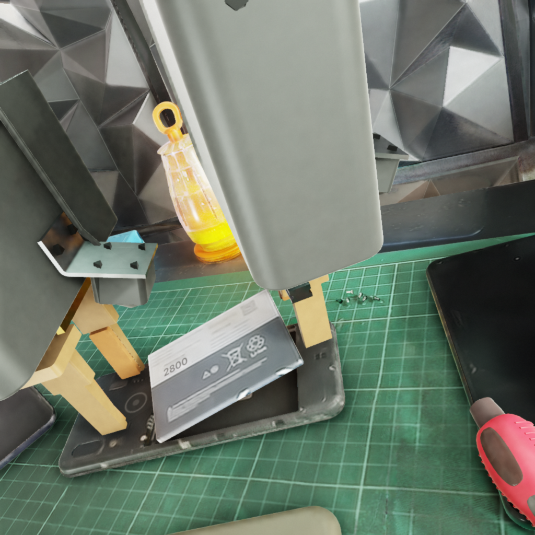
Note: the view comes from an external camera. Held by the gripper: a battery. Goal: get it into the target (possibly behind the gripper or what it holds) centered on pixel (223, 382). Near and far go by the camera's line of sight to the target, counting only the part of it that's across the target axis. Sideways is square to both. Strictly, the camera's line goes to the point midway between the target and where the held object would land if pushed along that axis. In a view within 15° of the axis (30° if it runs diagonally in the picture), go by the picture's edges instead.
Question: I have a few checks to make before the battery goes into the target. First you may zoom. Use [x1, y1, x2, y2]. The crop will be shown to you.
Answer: [110, 240, 400, 530]
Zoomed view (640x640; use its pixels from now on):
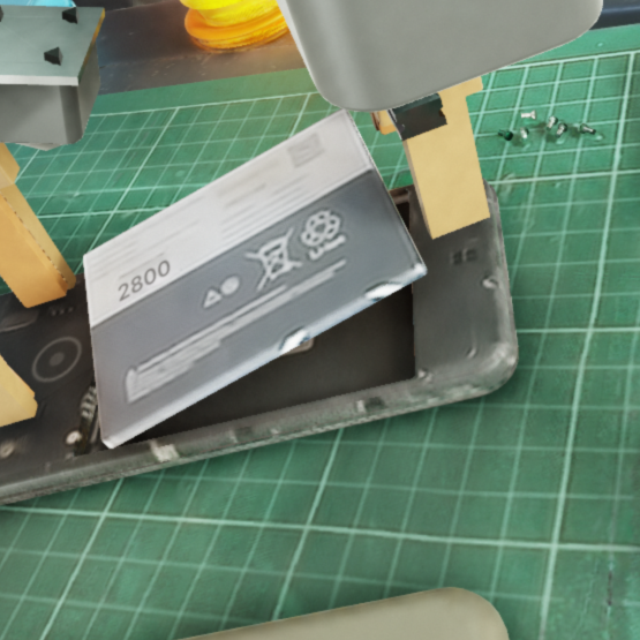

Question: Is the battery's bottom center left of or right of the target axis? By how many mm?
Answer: 3.5 mm right

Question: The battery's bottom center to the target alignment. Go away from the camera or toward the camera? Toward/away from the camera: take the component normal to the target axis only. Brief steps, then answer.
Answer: Bottom at (242,268), target at (250,314)
Gap along the axis ≈ 16.0 mm
Pushed straight in, it lands at (269,316)
Its miss has a component of 11.3 px toward the camera
Scale that way ≈ 2.72 px/mm
Offset = 11.3 / 2.72 = 4.2 mm
Final answer: away

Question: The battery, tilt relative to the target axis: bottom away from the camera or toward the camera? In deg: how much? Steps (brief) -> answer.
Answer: Bottom at (242,268)
10 mm back along its center line: (221,242)
If it were straight, that would be at (225,236)
The difference has a component of 1.8 px toward the camera
At about 2.6 px/mm, that's 1.8 / 2.6 = 0.7 mm
Its top leans asin(0.7 / 10) = 4° that way, so its bottom points away from the camera
Final answer: 4 degrees away

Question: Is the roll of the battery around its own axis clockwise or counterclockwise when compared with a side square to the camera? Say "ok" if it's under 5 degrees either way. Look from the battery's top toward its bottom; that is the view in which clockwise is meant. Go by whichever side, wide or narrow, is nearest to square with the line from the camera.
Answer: clockwise

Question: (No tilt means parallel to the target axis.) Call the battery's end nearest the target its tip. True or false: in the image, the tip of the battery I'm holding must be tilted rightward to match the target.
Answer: False

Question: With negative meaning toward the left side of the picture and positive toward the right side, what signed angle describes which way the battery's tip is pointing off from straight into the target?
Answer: +8°

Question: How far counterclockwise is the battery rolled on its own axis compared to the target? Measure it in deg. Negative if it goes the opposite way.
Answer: 14
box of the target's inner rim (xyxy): [70, 187, 416, 458]
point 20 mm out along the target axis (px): (217,254)
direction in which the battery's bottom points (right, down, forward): [0.43, 0.69, 0.58]
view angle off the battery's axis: 49 degrees
